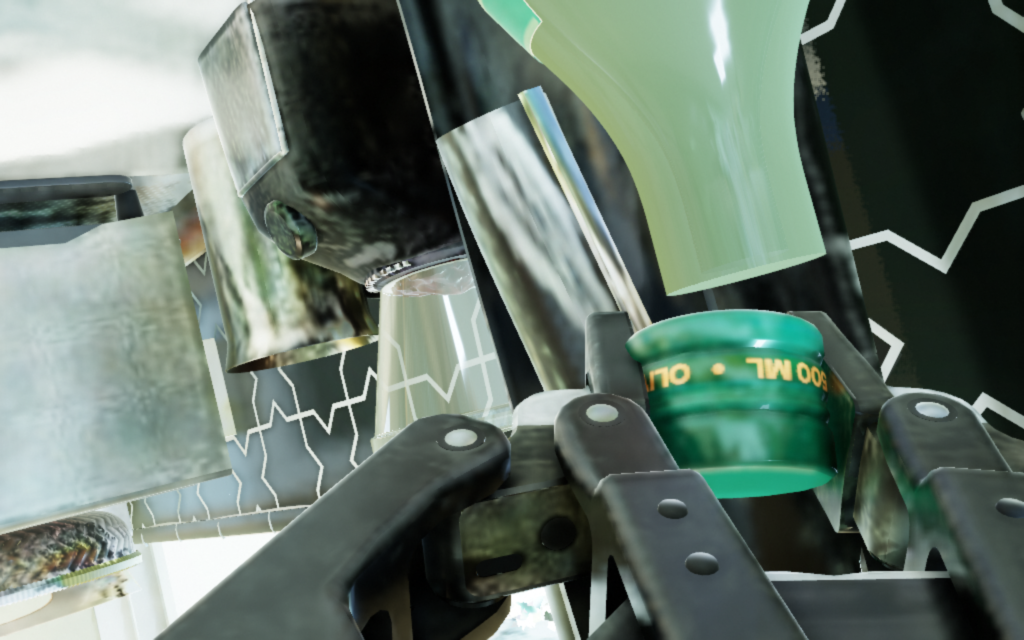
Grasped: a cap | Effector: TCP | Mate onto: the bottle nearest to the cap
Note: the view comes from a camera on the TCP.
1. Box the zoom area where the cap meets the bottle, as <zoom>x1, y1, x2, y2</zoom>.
<zoom>530, 140, 910, 520</zoom>
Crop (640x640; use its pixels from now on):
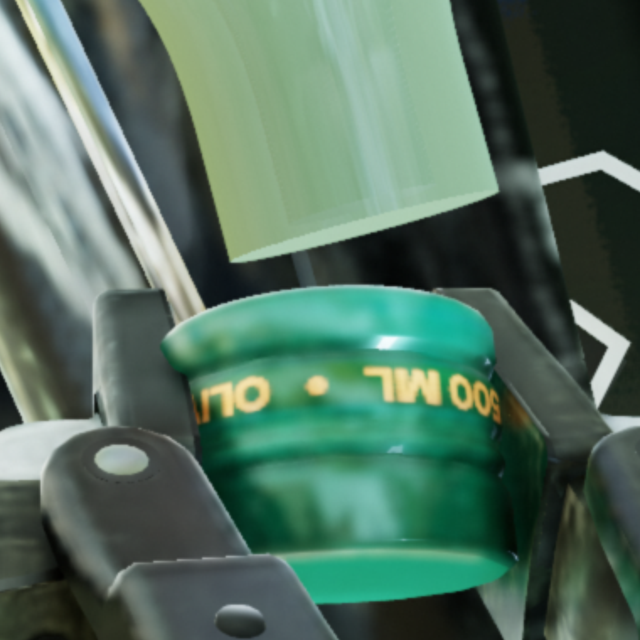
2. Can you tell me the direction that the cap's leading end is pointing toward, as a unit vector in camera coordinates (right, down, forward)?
[-0.01, -0.94, 0.33]
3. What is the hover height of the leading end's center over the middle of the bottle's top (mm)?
8.9 mm
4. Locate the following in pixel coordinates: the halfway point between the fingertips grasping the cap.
[286, 373]
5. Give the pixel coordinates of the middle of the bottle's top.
[362, 227]
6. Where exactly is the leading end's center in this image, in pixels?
[320, 335]
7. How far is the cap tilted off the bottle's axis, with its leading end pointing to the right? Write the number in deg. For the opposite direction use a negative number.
9
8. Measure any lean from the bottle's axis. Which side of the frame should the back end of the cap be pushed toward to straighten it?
Right
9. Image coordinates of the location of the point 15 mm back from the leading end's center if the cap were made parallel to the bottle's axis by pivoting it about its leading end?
[361, 489]
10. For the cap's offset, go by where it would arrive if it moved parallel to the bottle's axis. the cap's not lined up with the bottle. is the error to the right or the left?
to the left
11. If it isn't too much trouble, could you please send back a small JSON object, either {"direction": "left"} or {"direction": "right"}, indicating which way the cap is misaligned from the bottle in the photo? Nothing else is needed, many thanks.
{"direction": "left"}
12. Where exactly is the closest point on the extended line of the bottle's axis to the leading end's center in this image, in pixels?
[386, 319]
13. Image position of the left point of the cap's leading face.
[158, 351]
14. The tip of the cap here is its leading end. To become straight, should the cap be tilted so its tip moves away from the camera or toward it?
It should be tilted so its tip moves toward the camera.
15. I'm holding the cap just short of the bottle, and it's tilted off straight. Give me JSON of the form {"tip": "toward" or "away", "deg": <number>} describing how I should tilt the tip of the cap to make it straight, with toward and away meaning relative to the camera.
{"tip": "toward", "deg": 18}
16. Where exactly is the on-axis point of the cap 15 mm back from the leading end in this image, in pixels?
[333, 490]
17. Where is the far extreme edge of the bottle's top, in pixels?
[361, 235]
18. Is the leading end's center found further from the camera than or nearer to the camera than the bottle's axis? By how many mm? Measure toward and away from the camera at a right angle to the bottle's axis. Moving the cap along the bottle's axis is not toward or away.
Unclear from this view: somewhere between 3.0 mm nearer and 8.0 mm further. I'd look again from closer, or from another side.
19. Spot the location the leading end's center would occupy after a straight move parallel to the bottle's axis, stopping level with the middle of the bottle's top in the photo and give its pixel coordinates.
[296, 245]
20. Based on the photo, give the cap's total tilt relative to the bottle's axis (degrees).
20 degrees
